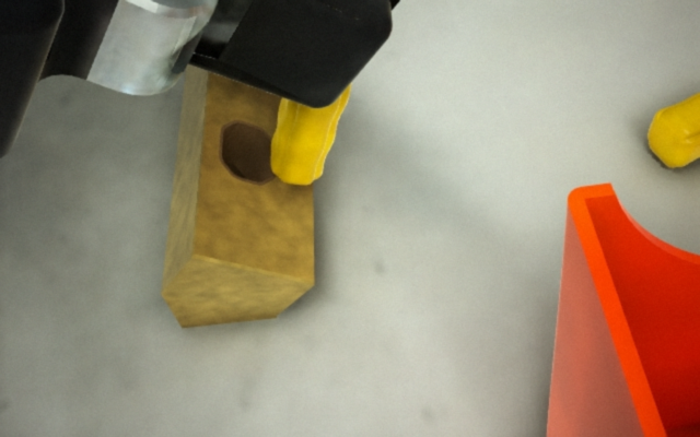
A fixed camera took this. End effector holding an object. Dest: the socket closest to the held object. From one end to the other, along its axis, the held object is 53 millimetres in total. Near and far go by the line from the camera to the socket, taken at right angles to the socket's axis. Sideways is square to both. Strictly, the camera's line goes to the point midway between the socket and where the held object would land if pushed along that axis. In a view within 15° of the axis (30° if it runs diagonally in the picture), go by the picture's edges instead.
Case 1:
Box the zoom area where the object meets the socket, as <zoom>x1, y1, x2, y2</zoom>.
<zoom>150, 70, 400, 320</zoom>
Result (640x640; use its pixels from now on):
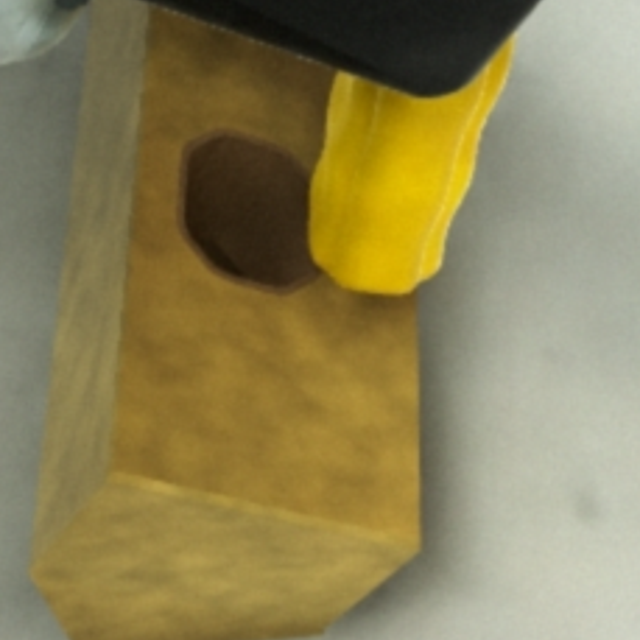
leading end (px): (369, 241)
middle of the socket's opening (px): (252, 210)
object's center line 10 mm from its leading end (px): (391, 164)
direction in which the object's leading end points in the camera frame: [-0.23, 0.53, 0.82]
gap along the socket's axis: 3.1 mm
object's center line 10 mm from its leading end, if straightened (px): (429, 174)
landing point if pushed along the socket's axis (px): (352, 261)
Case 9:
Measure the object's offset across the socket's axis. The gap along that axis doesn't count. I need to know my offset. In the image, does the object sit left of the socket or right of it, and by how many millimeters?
Right of it, 8.8 mm
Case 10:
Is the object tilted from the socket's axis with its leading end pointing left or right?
right
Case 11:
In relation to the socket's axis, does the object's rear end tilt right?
no
